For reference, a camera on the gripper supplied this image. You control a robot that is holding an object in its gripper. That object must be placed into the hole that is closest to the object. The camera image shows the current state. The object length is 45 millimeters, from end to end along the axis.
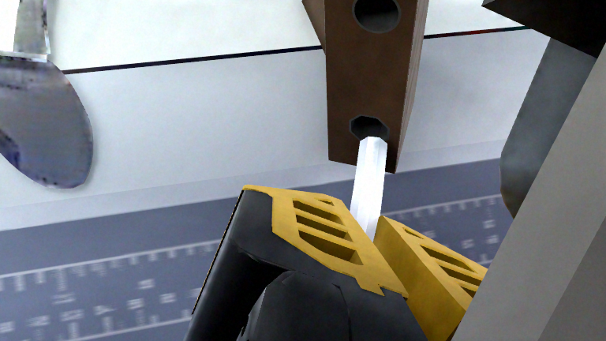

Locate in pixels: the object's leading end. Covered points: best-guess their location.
(373, 145)
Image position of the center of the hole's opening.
(369, 129)
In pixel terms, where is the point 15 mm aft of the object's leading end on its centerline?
(366, 187)
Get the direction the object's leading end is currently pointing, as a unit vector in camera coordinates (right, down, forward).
[0.21, -0.78, 0.59]
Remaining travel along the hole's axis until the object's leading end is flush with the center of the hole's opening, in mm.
4.1 mm
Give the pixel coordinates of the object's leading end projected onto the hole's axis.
(365, 140)
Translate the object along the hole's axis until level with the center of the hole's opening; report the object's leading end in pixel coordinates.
(376, 135)
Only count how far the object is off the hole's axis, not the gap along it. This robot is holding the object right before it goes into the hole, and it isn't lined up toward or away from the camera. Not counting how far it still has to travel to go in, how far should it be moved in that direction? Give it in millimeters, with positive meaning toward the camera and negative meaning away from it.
+1.5 mm
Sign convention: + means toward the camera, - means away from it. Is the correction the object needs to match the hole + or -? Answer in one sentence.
The correction is +.
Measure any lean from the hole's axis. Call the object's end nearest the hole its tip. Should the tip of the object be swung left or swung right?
It should be swung right.
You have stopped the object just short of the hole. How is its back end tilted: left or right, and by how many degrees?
Right, 5.6°
